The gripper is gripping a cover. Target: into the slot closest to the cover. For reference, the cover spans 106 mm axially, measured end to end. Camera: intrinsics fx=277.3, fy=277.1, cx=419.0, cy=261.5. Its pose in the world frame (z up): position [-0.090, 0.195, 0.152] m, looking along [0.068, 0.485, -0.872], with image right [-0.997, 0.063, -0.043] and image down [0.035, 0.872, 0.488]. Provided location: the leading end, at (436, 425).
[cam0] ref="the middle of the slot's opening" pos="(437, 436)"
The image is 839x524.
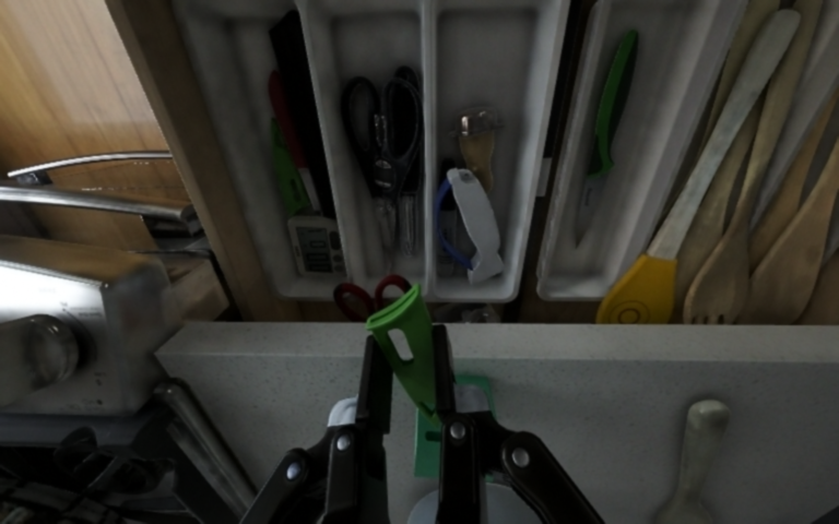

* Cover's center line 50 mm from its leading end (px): (421, 374)
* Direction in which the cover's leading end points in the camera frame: [0.19, 0.83, 0.53]
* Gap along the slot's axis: 18.3 mm
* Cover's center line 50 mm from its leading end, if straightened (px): (444, 369)
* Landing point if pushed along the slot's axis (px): (434, 441)
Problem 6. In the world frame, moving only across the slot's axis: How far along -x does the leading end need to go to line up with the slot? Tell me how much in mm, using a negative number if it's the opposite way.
+1.8
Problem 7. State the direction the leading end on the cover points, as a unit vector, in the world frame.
[-0.12, 0.99, -0.07]
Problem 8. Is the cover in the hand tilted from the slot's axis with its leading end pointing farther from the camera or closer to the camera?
Farther
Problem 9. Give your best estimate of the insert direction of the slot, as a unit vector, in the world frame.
[0.12, 0.99, 0.00]
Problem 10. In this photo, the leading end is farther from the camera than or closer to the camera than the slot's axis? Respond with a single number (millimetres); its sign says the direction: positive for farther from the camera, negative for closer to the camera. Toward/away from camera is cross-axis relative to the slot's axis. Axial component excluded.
-3.6
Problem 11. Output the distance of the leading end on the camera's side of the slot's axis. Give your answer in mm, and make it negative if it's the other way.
+3.6
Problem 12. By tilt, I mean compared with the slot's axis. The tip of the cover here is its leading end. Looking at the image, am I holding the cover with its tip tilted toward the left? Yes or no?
No
